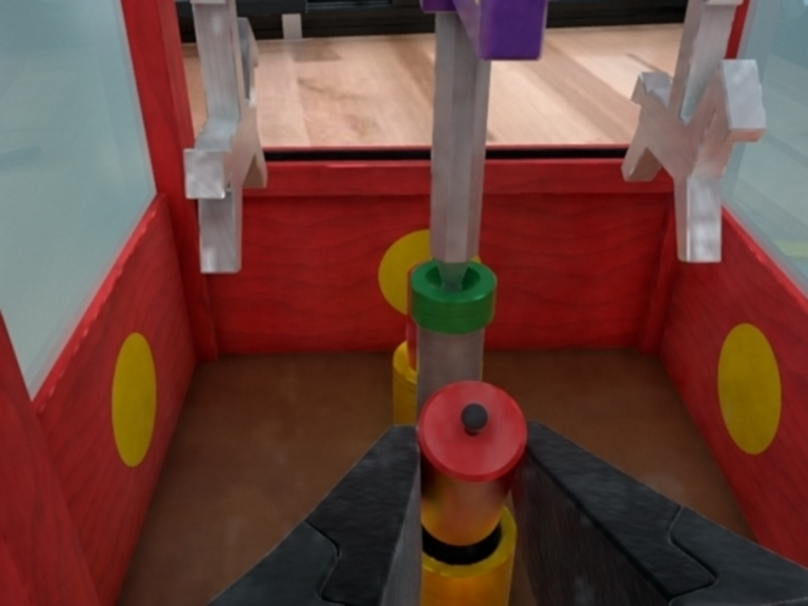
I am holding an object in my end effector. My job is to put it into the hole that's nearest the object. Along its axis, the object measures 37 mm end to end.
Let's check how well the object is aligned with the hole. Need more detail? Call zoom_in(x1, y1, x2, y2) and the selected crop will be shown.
zoom_in(180, 156, 630, 606)
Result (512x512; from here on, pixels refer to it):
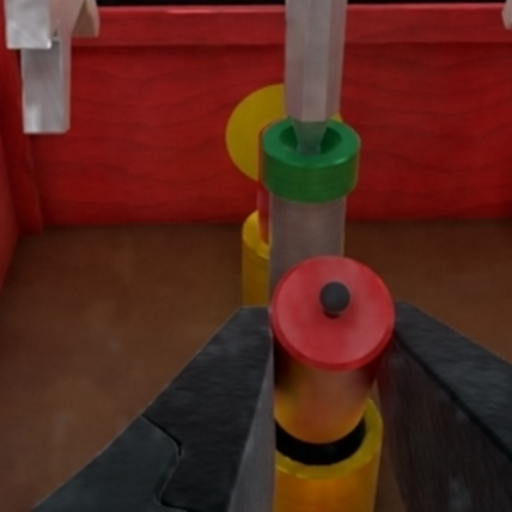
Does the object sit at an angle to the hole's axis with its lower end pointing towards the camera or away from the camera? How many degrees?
26 deg away
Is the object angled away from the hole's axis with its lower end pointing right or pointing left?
left
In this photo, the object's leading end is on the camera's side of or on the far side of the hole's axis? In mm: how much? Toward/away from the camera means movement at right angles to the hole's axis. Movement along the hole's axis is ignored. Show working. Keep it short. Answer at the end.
Lower end at (317, 395), hole at (315, 422)
Gap along the axis ≈ 6.4 mm
Pushed straight in, it lands at (315, 425)
Its miss has a component of 3.3 px towards the camera
Scale that way ≈ 5.26 px/mm
Offset = 3.3 / 5.26 = 0.6 mm
Answer: 0.6 mm to the camera's side
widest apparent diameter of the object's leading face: 98 px
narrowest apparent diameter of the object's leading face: 94 px
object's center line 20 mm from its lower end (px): (325, 346)
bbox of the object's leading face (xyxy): [268, 348, 365, 444]
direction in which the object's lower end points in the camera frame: [0.01, 0.53, 0.85]
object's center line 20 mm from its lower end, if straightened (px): (323, 288)
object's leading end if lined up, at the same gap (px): (317, 391)
